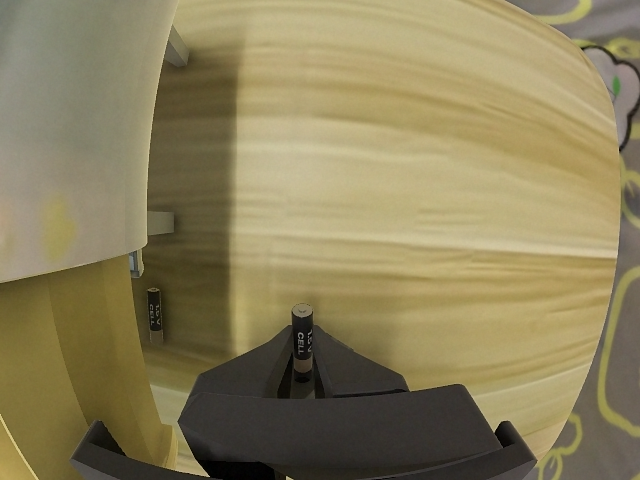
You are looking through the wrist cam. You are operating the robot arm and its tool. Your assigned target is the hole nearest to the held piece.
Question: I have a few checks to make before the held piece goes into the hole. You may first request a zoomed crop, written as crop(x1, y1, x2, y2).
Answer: crop(250, 300, 350, 400)
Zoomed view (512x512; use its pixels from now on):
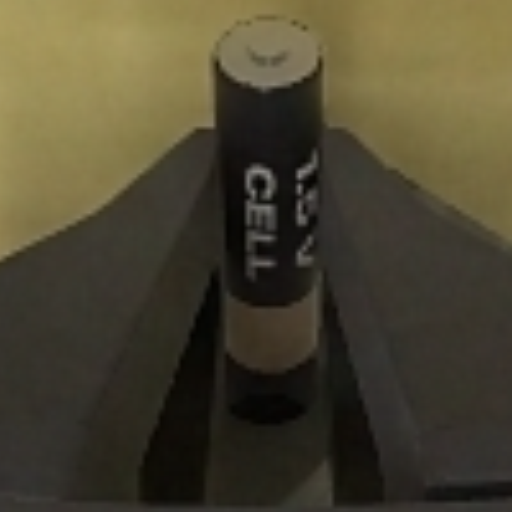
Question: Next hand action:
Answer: Tilt the held piece's tail end 3.0° toward the viewer, pivoting on its leading end. Move the held piece 3.6 mm toward the viewer. Then guide it straight in.
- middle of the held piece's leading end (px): (270, 337)
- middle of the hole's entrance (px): (267, 379)
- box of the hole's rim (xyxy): [213, 335, 322, 424]
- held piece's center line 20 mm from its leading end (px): (269, 221)
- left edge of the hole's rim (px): (212, 378)
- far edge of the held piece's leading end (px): (270, 301)
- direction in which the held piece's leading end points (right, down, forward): [-0.04, 0.88, 0.47]
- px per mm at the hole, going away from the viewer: 7.5
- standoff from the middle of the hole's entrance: 3.2 mm
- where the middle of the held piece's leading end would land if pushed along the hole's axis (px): (270, 352)
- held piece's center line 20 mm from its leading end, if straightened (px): (270, 229)
